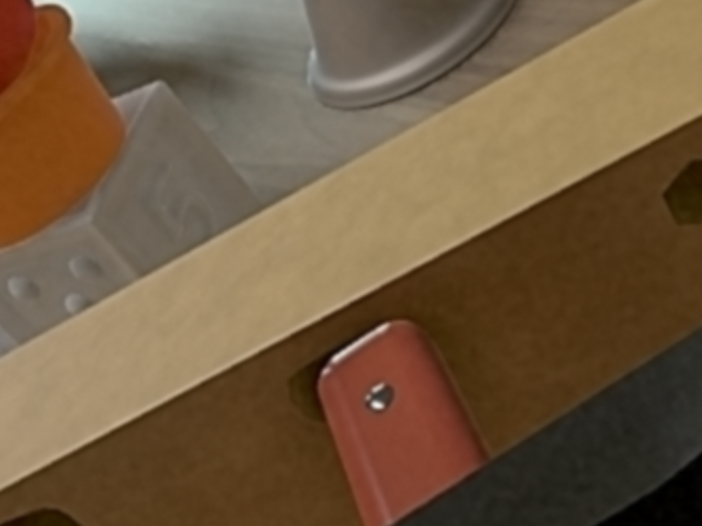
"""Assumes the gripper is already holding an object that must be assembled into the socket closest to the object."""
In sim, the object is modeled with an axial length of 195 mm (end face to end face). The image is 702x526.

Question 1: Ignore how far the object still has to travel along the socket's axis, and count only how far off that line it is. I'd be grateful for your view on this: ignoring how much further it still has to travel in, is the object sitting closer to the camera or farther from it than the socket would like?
closer
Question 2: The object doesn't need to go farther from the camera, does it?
Yes, it does.
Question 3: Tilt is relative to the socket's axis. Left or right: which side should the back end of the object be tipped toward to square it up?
Left
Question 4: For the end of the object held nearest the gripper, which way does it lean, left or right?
right
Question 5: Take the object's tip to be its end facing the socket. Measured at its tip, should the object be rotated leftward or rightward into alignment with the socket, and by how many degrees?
Rightward, 8°
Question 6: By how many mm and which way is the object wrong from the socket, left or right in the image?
4.0 mm right
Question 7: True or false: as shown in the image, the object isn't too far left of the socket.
True
